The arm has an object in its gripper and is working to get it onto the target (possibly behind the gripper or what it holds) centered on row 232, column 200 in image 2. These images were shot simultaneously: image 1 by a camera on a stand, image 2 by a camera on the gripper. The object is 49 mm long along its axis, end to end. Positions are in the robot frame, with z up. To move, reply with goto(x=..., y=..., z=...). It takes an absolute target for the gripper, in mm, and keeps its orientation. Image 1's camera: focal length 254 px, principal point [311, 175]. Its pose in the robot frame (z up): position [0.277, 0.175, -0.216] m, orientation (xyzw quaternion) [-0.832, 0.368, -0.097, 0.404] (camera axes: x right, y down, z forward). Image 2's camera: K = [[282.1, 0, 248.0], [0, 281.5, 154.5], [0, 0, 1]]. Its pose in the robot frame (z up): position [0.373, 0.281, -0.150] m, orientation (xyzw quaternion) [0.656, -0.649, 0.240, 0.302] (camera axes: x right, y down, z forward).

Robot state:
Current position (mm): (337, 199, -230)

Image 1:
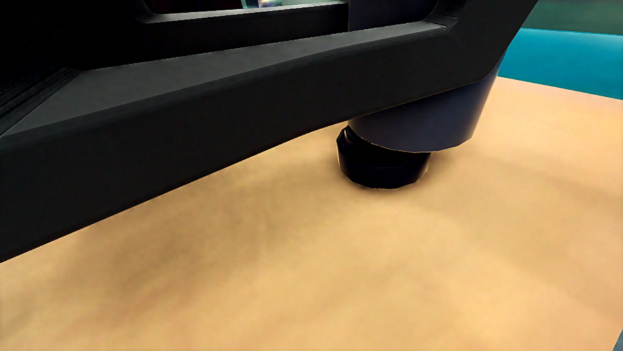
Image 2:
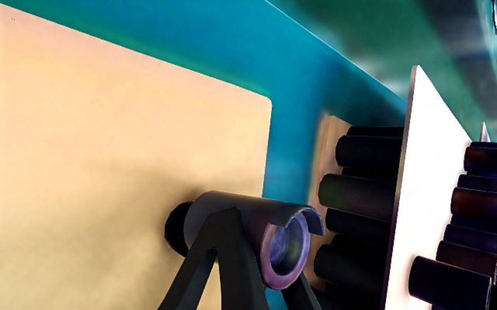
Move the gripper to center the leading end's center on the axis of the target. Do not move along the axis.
goto(x=333, y=203, z=-230)
